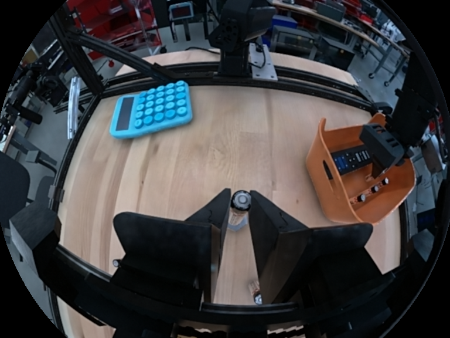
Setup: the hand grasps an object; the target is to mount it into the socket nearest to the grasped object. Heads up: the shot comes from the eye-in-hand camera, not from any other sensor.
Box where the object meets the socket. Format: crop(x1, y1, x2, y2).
crop(200, 150, 300, 250)
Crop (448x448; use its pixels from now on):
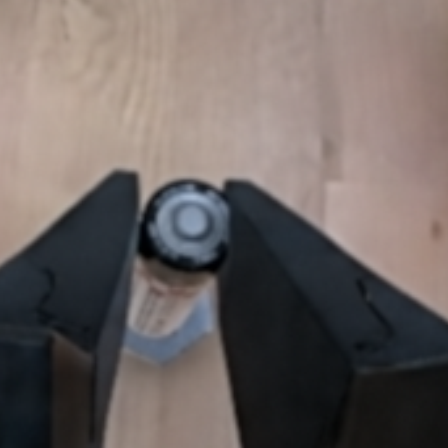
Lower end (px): x=153, y=304
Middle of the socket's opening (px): x=156, y=303
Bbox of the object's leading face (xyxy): [119, 271, 188, 338]
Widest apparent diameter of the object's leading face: 69 px
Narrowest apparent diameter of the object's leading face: 66 px
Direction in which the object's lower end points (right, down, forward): [-0.05, 0.52, 0.85]
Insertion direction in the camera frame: [0.02, 0.38, 0.92]
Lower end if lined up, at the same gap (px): x=161, y=292
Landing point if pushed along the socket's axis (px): x=150, y=313
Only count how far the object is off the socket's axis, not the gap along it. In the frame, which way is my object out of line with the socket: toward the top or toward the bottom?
bottom
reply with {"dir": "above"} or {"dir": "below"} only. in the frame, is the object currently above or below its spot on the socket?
{"dir": "below"}
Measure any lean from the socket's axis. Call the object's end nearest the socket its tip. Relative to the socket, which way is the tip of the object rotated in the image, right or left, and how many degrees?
Left, 4 degrees
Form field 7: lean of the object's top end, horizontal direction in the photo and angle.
Right, 4°
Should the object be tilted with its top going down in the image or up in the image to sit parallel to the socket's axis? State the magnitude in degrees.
Down, 9°
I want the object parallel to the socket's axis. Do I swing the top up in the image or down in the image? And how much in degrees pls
Down, 9°
